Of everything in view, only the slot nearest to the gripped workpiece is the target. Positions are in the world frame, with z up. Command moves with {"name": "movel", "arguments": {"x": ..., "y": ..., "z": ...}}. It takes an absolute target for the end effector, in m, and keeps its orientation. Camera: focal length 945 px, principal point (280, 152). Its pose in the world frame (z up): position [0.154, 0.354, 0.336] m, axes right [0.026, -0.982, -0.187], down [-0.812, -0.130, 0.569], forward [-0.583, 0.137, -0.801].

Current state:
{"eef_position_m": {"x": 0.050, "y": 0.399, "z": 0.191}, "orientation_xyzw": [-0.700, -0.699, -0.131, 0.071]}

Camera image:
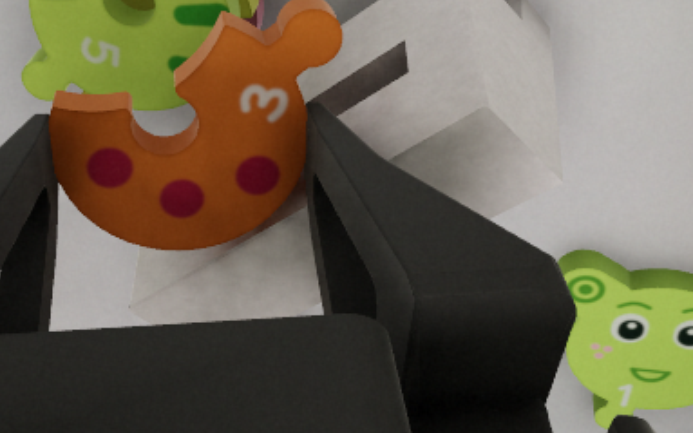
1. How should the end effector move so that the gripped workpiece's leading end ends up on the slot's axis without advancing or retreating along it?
{"name": "movel", "arguments": {"x": 0.063, "y": 0.392, "z": 0.170}}

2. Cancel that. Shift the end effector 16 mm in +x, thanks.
{"name": "movel", "arguments": {"x": 0.066, "y": 0.399, "z": 0.191}}

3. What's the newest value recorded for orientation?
[-0.700, -0.699, -0.131, 0.071]
